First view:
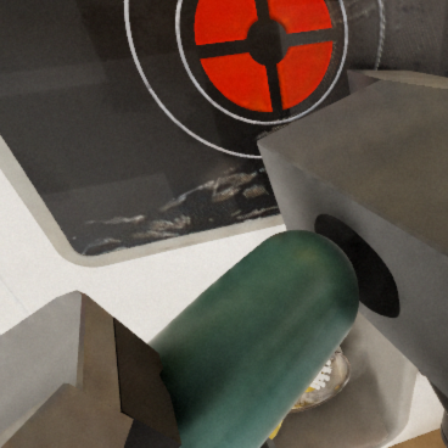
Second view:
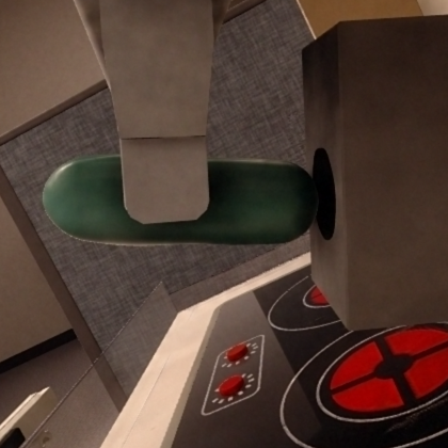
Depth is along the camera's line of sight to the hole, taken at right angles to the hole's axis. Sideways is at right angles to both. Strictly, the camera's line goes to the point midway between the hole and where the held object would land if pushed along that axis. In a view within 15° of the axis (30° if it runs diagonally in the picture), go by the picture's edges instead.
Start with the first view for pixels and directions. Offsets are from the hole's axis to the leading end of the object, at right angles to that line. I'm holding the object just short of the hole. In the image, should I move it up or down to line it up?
down
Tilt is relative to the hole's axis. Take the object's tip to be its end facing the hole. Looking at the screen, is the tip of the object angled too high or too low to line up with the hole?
Too high
